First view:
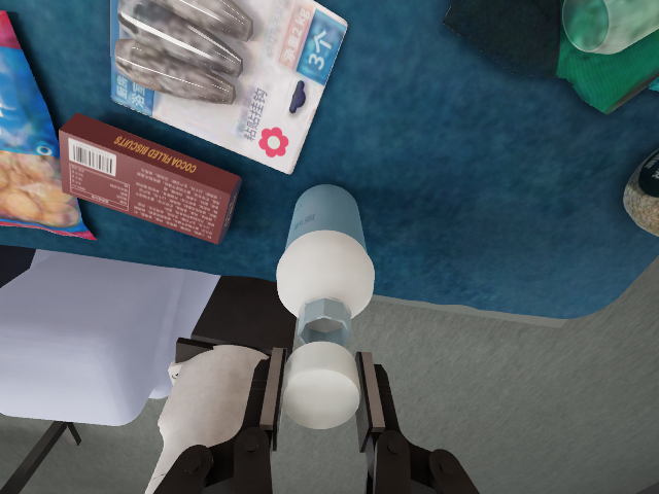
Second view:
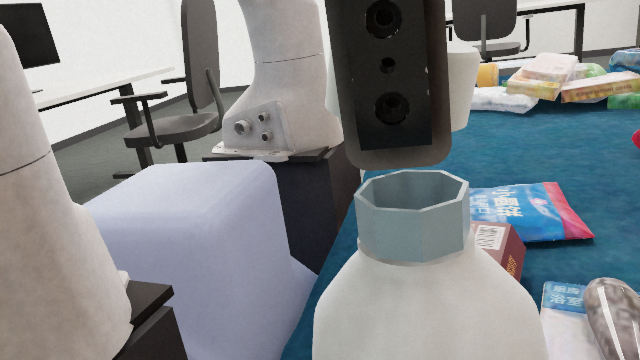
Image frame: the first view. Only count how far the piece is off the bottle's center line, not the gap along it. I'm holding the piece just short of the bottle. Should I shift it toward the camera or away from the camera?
I should shift it toward the camera.

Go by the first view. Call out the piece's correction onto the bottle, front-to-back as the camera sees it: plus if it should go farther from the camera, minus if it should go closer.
-2 mm

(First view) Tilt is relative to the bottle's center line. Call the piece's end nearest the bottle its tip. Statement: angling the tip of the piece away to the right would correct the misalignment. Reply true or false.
true

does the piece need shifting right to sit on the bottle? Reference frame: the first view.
yes

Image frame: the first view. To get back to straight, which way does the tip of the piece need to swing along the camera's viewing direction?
Toward the camera

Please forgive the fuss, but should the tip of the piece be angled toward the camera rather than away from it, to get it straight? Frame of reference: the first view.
Yes
